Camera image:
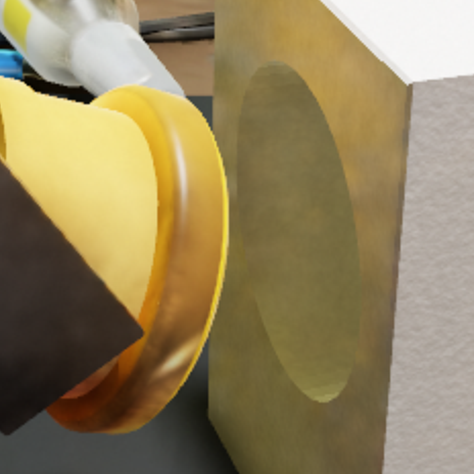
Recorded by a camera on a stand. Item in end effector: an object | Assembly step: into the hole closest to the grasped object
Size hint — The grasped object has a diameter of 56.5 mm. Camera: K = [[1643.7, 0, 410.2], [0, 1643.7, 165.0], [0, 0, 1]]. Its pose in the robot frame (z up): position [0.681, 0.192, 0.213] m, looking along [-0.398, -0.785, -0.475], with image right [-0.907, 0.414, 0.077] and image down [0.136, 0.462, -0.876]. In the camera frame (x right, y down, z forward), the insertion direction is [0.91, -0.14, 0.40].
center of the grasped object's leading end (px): (145, 262)
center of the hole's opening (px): (293, 231)
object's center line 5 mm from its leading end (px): (118, 258)
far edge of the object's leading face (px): (72, 263)
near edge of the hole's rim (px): (354, 220)
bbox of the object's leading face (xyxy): [69, 98, 234, 431]
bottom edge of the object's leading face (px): (127, 432)
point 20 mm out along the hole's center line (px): (180, 249)
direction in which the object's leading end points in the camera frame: [0.79, 0.18, 0.58]

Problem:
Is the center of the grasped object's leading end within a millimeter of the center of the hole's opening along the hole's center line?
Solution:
no
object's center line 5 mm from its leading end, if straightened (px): (115, 267)
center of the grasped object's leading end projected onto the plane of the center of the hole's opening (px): (294, 238)

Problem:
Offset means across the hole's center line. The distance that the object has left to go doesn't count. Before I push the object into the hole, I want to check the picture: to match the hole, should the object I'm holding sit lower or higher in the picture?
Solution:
higher

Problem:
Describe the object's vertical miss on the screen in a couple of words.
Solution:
Too far down

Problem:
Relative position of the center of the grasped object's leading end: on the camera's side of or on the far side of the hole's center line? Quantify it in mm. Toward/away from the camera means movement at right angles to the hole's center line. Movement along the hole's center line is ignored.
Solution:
camera's side, 0.1 mm

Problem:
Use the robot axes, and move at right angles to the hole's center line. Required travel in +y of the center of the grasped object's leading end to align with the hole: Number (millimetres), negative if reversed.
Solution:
-0.8

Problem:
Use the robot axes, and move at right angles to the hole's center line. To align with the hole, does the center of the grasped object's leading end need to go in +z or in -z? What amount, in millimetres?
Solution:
+z, 1.0 mm

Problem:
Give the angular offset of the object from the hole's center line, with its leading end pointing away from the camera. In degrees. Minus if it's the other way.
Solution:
15

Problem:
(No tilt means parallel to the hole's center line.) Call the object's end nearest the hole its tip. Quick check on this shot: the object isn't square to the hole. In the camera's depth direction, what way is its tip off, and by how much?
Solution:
Away from the camera, 15°

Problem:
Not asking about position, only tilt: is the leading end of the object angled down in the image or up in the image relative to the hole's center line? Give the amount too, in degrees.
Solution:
down, 17°

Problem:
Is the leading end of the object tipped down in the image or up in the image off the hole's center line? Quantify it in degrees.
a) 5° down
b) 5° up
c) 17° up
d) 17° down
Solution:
d

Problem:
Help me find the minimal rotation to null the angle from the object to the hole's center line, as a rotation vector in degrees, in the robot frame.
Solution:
[0, 22, -3]

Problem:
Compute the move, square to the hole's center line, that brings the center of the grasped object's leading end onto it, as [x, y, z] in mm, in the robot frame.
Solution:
[0.0, -0.8, 1.0]

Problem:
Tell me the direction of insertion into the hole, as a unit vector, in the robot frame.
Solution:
[-1.00, 0.00, 0.00]
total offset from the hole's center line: 1.2 mm
